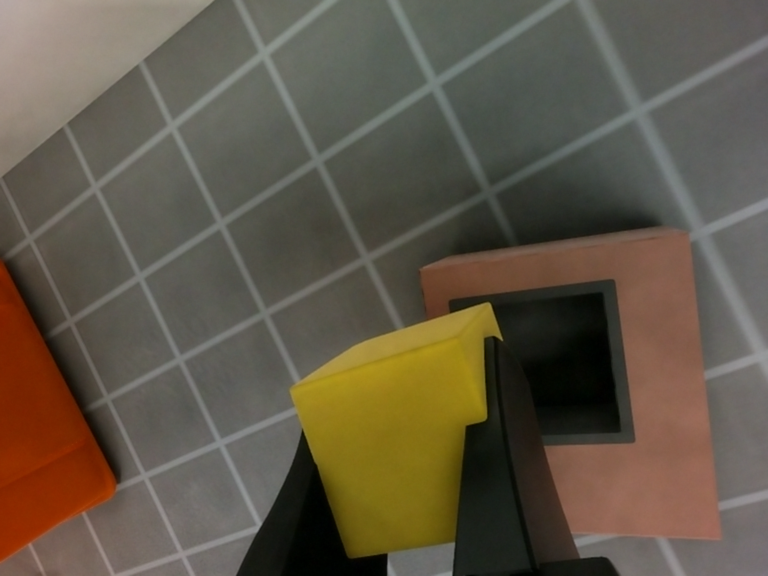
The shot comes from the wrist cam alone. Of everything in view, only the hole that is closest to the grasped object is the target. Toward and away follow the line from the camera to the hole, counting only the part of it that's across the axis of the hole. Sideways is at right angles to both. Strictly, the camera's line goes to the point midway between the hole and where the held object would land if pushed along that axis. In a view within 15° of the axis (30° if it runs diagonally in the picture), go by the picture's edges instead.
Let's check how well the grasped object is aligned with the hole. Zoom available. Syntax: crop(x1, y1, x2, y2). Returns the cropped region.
crop(230, 126, 680, 576)
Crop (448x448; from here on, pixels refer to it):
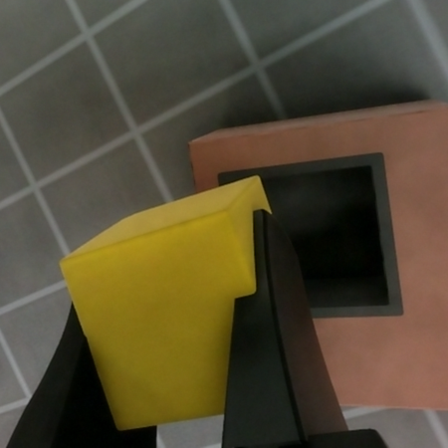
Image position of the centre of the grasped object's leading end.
(213, 264)
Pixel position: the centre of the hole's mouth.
(306, 241)
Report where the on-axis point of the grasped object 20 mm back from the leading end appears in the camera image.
(189, 297)
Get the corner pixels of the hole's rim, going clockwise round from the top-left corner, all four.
(228, 180), (372, 165), (390, 307), (247, 309)
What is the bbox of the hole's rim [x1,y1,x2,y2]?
[228, 165, 390, 309]
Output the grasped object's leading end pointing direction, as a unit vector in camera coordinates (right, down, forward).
[0.35, -0.15, 0.93]
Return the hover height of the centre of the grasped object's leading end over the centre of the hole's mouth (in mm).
17.8
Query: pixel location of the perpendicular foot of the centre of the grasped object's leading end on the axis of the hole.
(300, 264)
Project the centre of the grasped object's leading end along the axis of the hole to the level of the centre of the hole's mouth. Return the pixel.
(229, 242)
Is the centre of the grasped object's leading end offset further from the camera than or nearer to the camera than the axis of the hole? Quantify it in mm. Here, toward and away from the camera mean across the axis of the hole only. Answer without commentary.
9.7 mm further
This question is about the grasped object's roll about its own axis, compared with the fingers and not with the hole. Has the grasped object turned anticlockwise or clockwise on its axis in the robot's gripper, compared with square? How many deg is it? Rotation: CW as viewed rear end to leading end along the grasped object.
0°
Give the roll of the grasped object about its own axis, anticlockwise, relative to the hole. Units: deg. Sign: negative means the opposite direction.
11
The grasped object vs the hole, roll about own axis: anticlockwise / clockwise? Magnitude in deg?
11° anticlockwise
